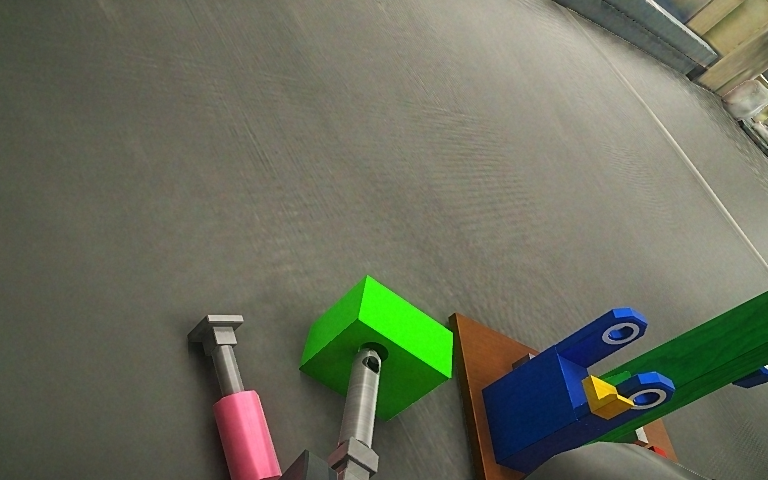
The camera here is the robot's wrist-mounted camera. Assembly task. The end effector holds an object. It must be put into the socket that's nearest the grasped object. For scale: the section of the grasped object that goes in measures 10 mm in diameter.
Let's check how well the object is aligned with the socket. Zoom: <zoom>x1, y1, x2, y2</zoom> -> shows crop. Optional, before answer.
<zoom>300, 310, 440, 450</zoom>
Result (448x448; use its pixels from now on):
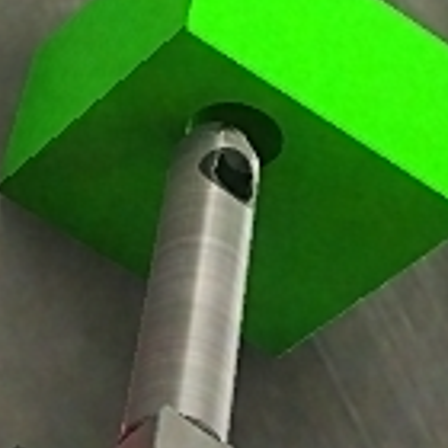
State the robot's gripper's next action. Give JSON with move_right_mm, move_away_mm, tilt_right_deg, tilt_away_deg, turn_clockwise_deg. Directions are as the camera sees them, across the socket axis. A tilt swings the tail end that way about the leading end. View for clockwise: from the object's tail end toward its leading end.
{"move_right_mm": 1.8, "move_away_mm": 0.0, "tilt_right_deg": -1, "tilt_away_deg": 9, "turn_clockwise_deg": 0}
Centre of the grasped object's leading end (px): (217, 145)
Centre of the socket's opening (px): (234, 136)
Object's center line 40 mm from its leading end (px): (179, 407)
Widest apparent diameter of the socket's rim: 97 px
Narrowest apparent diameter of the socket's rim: 66 px
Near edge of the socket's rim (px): (240, 103)
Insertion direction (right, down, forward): [0.11, -0.61, 0.79]
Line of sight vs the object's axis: 39 degrees
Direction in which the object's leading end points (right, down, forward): [0.07, -0.48, 0.88]
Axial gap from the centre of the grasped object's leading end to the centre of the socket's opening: 1.8 mm
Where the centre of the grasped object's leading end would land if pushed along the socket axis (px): (219, 134)
